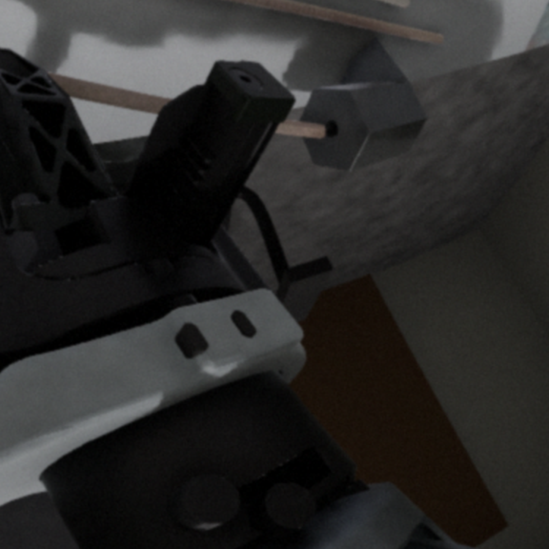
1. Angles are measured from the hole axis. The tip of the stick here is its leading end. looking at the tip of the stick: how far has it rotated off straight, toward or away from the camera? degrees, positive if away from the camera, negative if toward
-2°
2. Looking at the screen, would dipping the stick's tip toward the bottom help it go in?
No
